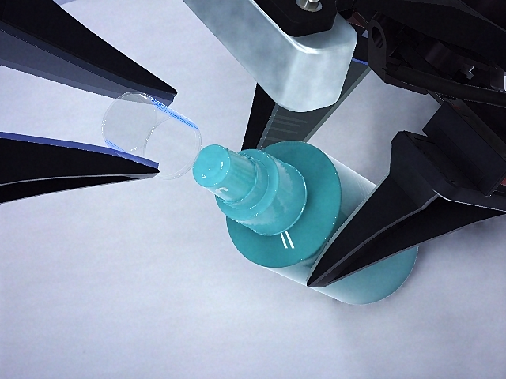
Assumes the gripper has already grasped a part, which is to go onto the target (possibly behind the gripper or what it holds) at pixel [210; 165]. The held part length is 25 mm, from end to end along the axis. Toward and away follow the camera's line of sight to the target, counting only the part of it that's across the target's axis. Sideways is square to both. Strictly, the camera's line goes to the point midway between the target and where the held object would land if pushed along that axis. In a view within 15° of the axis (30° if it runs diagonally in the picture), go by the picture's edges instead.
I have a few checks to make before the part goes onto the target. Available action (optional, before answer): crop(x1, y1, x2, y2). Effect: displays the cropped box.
crop(80, 80, 280, 280)
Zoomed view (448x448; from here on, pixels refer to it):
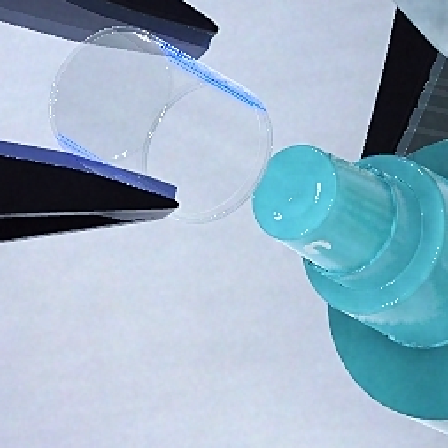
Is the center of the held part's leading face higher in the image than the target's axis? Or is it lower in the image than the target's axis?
Lower
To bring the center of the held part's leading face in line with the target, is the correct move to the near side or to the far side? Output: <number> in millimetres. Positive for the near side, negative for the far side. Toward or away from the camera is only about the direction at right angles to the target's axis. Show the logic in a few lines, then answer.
Leading end at (207, 151), target at (292, 191)
Gap along the axis ≈ 24.8 mm
Pushed straight on, it lands at (303, 203)
Its miss has a component of 15.8 px to the near side
Scale that way ≈ 5.54 px/mm
Offset = 15.8 / 5.54 = 2.9 mm
=> -2.9
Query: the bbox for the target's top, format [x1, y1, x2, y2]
[250, 143, 335, 238]
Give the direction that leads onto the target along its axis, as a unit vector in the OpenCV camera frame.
[0.51, 0.28, 0.82]
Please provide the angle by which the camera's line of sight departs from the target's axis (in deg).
37
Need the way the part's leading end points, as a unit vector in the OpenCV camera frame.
[0.46, 0.27, 0.85]
